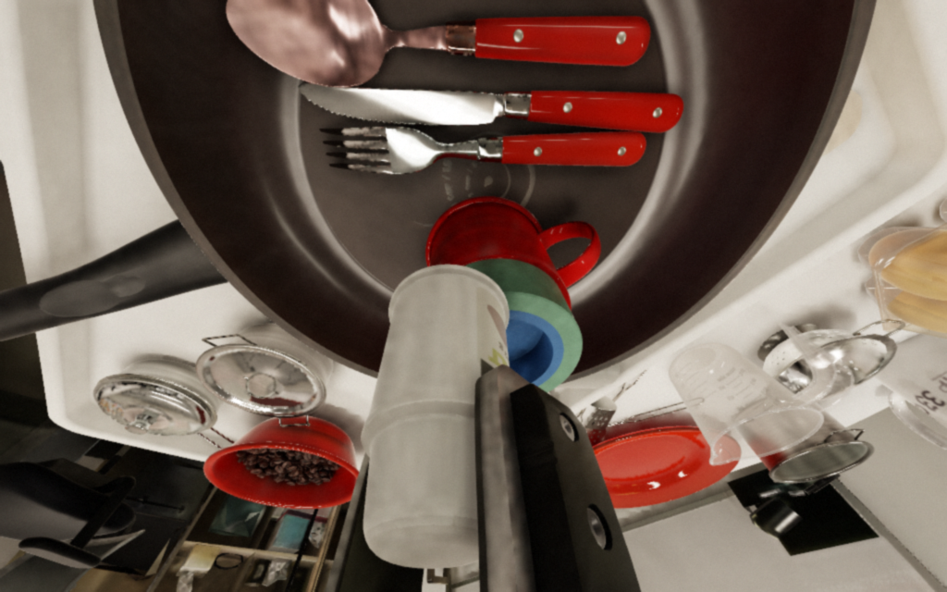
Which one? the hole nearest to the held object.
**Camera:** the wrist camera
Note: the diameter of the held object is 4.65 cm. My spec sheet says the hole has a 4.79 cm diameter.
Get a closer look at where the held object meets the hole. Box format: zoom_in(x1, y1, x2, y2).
zoom_in(160, 2, 750, 592)
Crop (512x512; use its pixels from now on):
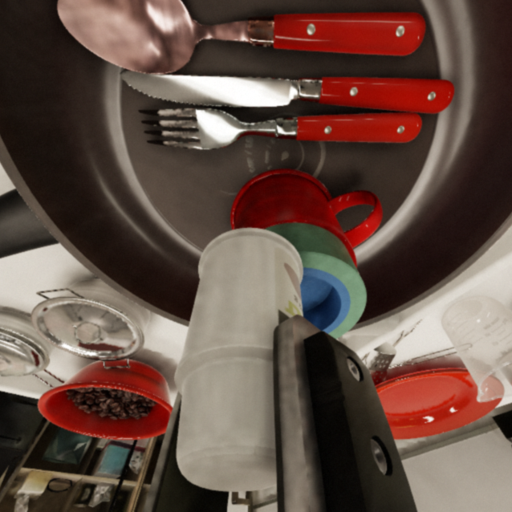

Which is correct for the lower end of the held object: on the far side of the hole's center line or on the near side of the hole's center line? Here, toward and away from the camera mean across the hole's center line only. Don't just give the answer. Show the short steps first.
Leading end at (251, 272), hole at (295, 310)
Gap along the axis ≈ 1.2 mm
Pushed straight in, it lands at (251, 270)
Its miss has a component of 42.0 px to the near side
Scale that way ≈ 1.47 px/mm
Offset = 42.0 / 1.47 = 28.6 mm
=> near side

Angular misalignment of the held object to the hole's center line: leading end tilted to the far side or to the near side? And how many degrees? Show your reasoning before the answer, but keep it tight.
If it were straight, the held object would be seen about 39° from end-on
It's seen about 40° from end-on
Its back end leans 40 - 39 = 1° to the far side, so its leading end points to the near side
=> 1° to the near side
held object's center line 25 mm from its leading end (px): (248, 314)
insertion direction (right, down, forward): [-0.03, -0.58, 0.82]
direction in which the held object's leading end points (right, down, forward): [-0.03, -0.58, 0.81]
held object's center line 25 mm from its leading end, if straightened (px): (248, 314)
